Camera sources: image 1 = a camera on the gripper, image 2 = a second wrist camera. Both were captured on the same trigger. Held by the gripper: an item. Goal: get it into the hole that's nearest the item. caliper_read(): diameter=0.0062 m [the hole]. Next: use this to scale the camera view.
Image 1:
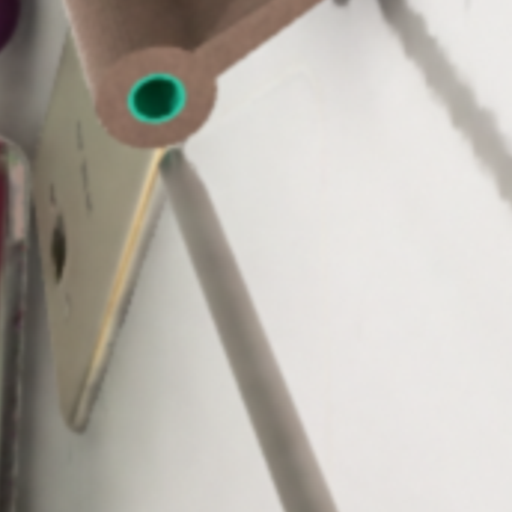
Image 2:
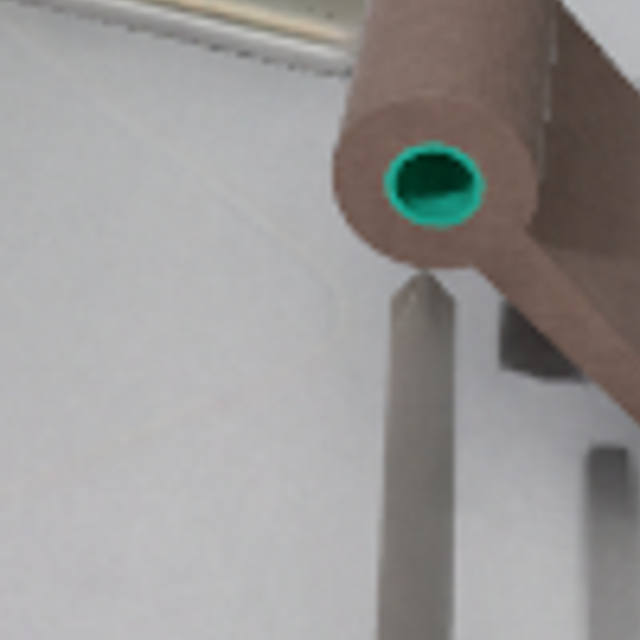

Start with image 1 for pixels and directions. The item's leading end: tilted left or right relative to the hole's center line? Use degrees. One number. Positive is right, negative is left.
-1
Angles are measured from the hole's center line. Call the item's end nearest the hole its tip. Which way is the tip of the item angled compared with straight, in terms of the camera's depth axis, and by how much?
Away from the camera, 4°
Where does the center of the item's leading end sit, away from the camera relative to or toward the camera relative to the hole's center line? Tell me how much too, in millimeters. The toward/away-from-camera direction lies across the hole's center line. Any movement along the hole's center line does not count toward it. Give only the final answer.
Toward, 1 mm
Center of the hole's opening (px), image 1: (156, 98)
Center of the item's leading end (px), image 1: (170, 150)
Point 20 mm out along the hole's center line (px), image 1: (187, 188)
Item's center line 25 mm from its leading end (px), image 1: (212, 259)
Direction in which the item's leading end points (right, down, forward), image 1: [-0.18, -0.51, 0.84]
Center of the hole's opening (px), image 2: (434, 185)
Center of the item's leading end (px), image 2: (424, 270)
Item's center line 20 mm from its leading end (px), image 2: (420, 438)
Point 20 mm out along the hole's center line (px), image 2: (409, 340)
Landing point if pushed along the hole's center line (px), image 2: (439, 178)
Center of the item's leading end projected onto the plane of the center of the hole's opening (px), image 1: (152, 96)
